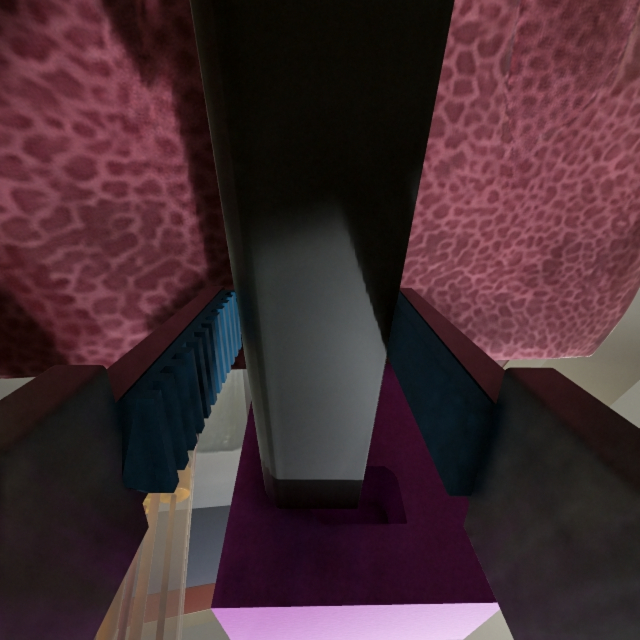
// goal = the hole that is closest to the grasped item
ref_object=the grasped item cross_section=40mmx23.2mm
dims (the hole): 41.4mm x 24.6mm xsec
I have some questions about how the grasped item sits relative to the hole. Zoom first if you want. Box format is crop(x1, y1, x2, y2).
crop(210, 190, 600, 580)
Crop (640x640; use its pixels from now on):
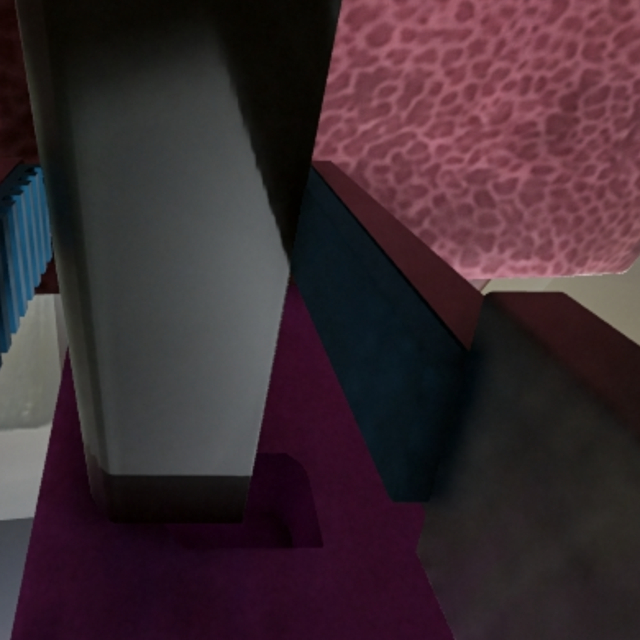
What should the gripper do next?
Shift the grasped item 19.3 mm to the right and 2.5 mm nearer to the camera. Then slide it straight in.
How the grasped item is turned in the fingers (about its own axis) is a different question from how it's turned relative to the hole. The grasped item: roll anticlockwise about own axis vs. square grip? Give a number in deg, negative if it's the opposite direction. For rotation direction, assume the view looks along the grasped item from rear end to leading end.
0
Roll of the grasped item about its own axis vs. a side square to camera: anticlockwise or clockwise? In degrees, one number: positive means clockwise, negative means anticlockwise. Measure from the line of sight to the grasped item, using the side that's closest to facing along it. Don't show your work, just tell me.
0
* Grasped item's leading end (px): (165, 479)
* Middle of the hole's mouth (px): (236, 497)
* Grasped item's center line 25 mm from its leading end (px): (166, 427)
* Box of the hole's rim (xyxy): [158, 453, 322, 549]
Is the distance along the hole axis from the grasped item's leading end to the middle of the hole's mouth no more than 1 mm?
Yes
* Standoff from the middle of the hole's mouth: 0.2 mm
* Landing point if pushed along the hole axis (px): (165, 480)
